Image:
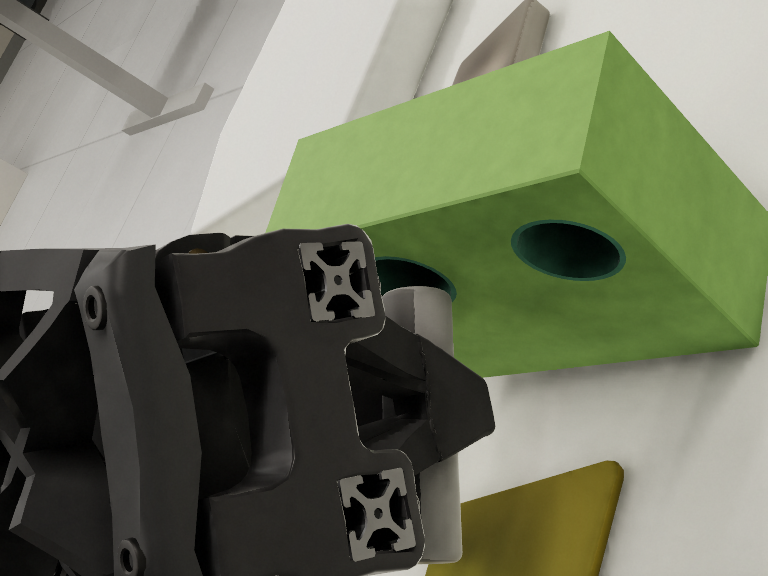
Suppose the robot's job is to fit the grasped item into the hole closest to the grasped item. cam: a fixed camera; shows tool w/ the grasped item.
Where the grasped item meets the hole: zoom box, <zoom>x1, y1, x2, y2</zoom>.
<zoom>240, 166, 650, 576</zoom>
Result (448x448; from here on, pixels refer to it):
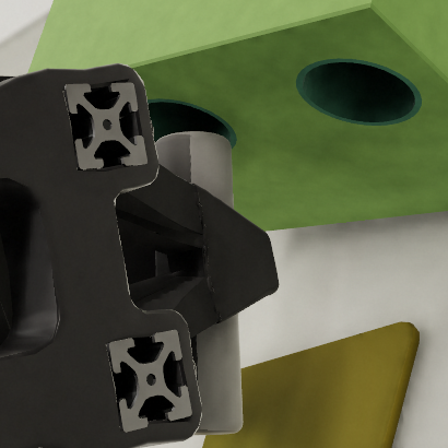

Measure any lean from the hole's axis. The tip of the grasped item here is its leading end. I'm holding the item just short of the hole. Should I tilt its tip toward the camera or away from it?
Away from the camera.

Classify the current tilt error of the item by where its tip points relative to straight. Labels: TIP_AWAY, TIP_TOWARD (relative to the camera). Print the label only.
TIP_TOWARD

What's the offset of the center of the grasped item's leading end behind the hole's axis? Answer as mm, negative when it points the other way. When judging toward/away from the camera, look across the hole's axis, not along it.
-7.5

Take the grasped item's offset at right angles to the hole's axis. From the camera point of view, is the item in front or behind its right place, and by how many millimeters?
In front, 7.5 mm

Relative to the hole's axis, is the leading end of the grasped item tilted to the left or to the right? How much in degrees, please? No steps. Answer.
17° left

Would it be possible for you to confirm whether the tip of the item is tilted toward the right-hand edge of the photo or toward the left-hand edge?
It is tilted toward the left-hand edge.

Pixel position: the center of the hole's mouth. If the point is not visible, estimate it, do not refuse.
(181,128)

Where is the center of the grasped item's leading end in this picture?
(191,139)

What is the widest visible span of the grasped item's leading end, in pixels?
77

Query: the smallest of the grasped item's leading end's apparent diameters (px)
21

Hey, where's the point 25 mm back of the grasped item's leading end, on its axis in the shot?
(195,259)

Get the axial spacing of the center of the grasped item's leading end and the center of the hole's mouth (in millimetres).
5.6

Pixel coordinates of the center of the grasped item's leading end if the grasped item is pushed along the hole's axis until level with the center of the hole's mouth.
(198,116)

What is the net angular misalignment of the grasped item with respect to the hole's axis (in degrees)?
19
